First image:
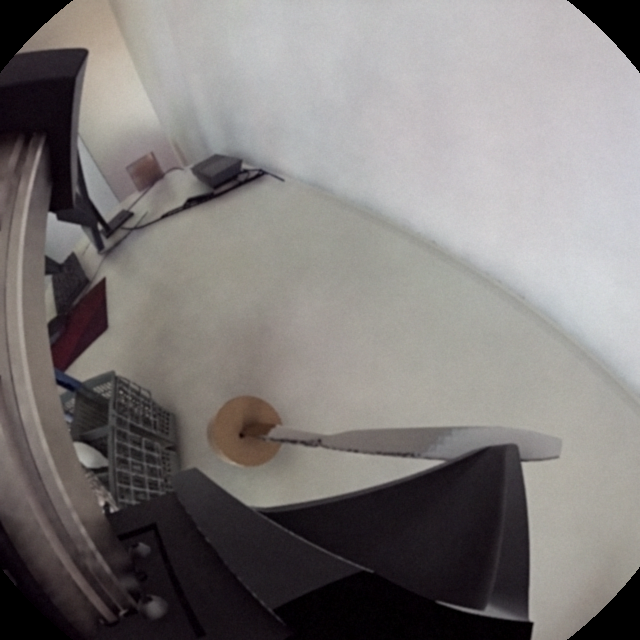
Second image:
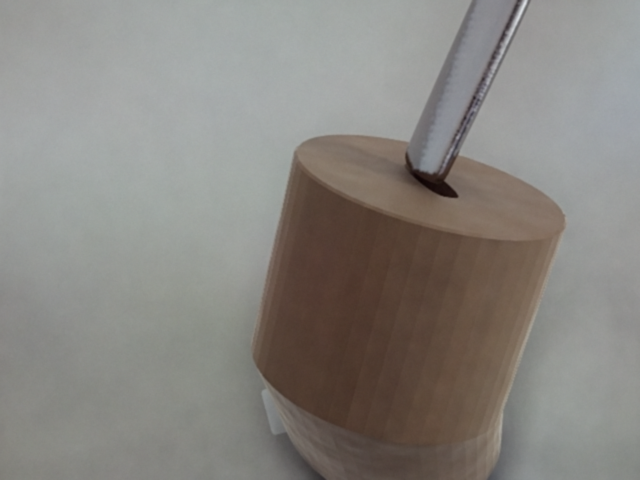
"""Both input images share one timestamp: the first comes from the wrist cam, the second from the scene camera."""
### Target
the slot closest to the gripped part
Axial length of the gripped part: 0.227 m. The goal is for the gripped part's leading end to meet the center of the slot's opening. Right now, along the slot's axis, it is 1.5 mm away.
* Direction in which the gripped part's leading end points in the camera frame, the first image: [-0.57, 0.27, 0.78]
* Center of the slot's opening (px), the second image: [430, 180]
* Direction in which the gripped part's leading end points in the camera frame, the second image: [-0.38, 0.88, 0.29]
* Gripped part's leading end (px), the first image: [248, 428]

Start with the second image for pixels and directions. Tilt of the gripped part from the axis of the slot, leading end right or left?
Left
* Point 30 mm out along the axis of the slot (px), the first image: [259, 428]
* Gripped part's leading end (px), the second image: [421, 173]

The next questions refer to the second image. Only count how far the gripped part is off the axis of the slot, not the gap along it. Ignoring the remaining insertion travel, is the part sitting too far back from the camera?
No.

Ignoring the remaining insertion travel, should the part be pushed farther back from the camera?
Yes.
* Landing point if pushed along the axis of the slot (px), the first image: [247, 428]
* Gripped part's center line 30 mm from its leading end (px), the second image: [476, 51]

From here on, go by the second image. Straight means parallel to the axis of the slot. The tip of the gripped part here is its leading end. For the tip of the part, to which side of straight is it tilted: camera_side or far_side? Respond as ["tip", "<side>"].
["tip", "camera_side"]

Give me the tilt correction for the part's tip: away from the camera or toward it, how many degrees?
Away from the camera, 5°
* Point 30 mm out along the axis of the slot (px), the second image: [465, 54]
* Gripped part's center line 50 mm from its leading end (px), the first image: [271, 432]
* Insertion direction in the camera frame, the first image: [-0.49, 0.43, 0.76]
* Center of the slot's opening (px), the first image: [249, 430]
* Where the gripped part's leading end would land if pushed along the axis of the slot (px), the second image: [419, 179]

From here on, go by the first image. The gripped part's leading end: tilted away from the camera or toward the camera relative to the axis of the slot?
Toward

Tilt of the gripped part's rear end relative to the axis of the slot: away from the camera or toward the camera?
Away
